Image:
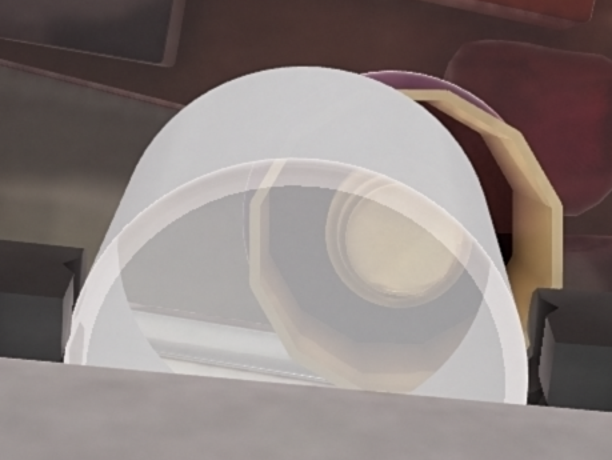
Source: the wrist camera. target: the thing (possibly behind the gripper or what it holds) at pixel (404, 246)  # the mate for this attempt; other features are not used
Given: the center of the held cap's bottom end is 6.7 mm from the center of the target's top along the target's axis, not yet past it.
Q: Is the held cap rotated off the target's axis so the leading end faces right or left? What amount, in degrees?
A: 0°
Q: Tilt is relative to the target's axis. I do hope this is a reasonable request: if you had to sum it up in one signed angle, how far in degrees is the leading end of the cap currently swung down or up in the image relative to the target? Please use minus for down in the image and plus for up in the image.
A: +13°
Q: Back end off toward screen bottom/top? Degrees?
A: Toward screen bottom, 13°
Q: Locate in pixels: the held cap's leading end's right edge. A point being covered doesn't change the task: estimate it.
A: (491, 249)
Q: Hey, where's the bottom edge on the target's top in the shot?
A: (405, 407)
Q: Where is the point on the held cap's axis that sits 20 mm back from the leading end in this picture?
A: (302, 301)
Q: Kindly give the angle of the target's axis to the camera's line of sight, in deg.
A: 6
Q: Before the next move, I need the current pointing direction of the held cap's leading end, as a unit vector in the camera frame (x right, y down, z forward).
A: [0.04, -0.21, 0.98]
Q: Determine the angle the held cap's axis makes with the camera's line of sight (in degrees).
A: 18
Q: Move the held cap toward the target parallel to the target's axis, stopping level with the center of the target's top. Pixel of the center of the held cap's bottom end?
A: (304, 244)
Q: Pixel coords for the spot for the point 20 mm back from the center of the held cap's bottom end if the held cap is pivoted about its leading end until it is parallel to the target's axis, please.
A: (302, 264)
